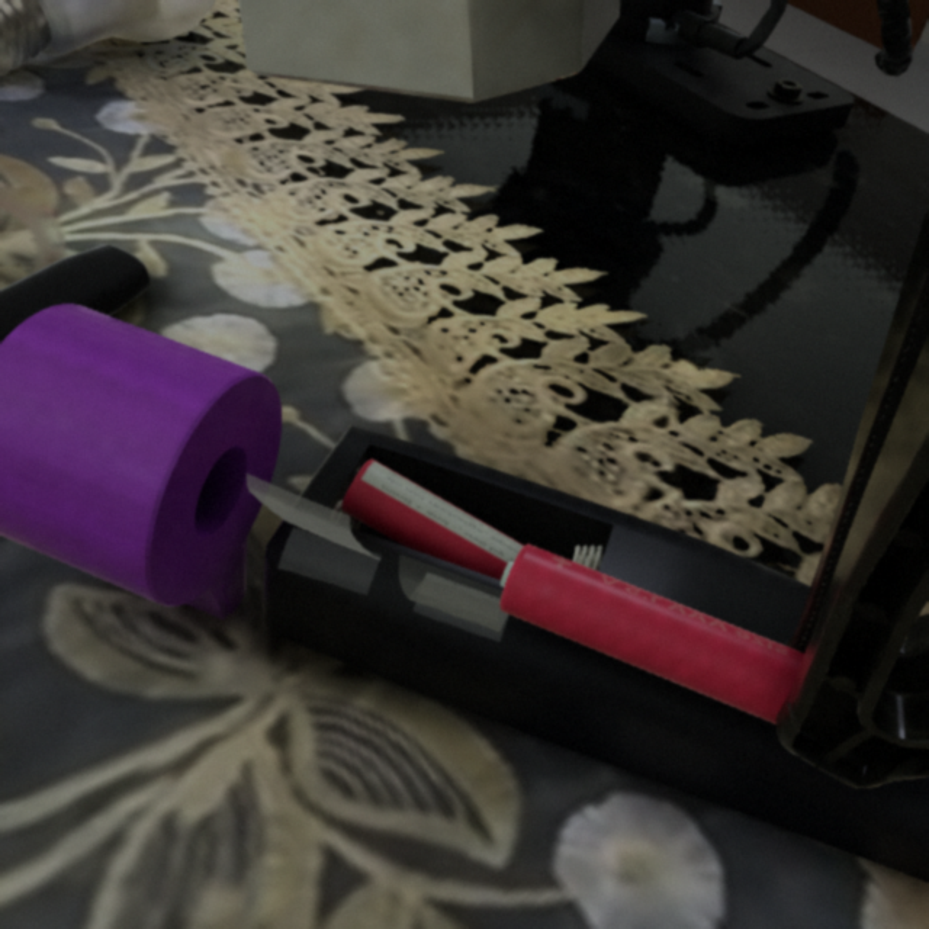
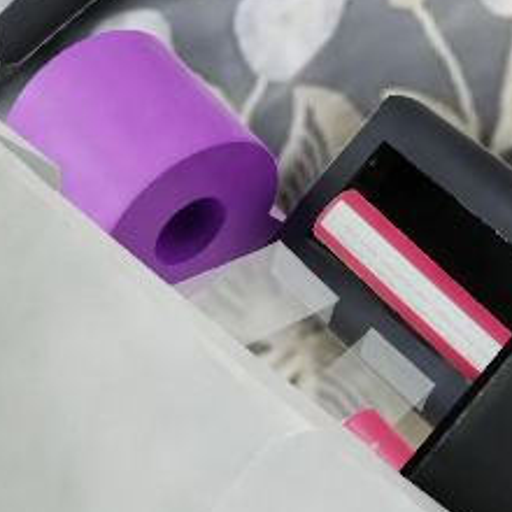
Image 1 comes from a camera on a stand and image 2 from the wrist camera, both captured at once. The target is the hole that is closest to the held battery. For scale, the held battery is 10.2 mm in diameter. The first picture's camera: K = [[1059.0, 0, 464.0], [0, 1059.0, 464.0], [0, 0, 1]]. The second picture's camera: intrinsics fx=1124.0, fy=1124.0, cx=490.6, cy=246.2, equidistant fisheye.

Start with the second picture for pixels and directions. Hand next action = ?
Shift the held battery 3.0 mm right and 7.3 mm farther from the camera. Then push it straight in.
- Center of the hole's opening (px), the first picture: (221, 491)
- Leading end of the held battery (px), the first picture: (505, 573)
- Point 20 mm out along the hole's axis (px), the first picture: (335, 537)
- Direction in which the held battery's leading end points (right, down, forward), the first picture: [-0.92, -0.35, 0.19]
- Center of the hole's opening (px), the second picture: (190, 231)
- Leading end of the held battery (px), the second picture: (342, 425)
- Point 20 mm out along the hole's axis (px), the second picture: (260, 308)
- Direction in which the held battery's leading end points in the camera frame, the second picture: [-0.68, -0.65, 0.34]
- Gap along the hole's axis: 47.0 mm
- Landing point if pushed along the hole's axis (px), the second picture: (162, 226)
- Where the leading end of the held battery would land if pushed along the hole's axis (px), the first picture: (217, 458)
